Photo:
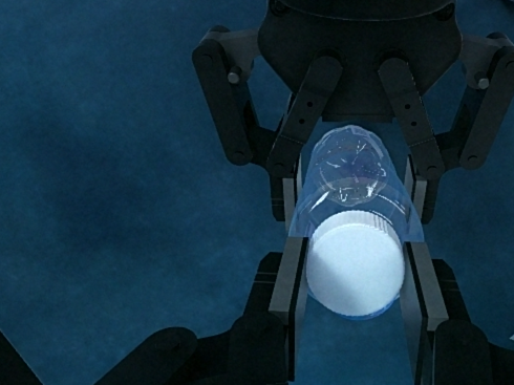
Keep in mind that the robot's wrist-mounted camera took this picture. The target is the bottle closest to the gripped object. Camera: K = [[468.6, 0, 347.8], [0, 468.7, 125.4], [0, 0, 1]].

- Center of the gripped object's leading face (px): (354, 255)
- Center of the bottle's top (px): (359, 283)
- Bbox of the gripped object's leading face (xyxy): [307, 210, 401, 298]
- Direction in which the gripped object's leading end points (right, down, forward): [-0.01, -0.17, 0.99]
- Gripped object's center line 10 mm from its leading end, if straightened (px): (355, 268)
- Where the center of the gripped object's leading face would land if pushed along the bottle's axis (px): (354, 252)
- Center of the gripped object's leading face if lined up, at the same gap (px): (359, 287)
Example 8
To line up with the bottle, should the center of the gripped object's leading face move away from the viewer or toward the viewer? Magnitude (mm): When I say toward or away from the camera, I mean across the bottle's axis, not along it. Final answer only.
11.6 mm away
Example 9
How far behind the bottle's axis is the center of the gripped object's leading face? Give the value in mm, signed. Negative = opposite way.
-11.6
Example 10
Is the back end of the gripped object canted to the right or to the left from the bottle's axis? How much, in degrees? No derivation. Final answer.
0 deg
